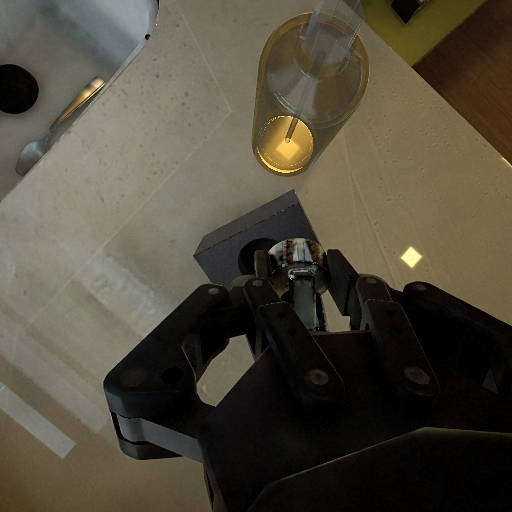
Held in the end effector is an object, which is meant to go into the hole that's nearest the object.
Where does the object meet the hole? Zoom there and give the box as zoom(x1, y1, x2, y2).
zoom(200, 130, 440, 370)
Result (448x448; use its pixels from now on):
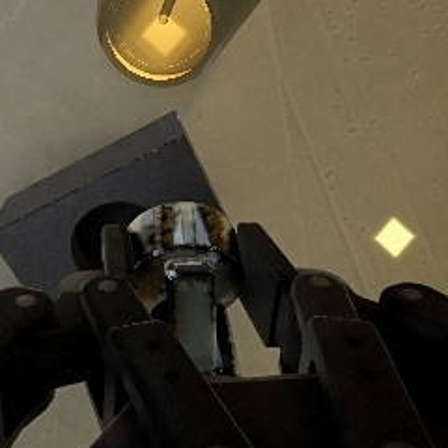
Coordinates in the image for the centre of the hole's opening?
(119, 247)
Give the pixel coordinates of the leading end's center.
(178, 241)
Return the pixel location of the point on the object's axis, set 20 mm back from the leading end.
(183, 290)
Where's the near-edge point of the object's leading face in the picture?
(177, 199)
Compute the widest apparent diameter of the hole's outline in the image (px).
98
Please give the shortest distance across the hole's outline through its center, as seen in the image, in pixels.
87
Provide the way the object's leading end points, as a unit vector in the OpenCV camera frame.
[0.01, -0.72, 0.69]
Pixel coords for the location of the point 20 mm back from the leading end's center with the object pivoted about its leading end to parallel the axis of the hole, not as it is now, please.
(184, 271)
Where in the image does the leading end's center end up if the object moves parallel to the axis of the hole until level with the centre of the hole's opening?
(172, 211)
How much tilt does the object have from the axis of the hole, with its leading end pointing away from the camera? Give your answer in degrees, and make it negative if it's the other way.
-20.8
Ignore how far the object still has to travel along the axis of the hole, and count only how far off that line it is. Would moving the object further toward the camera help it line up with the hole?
No
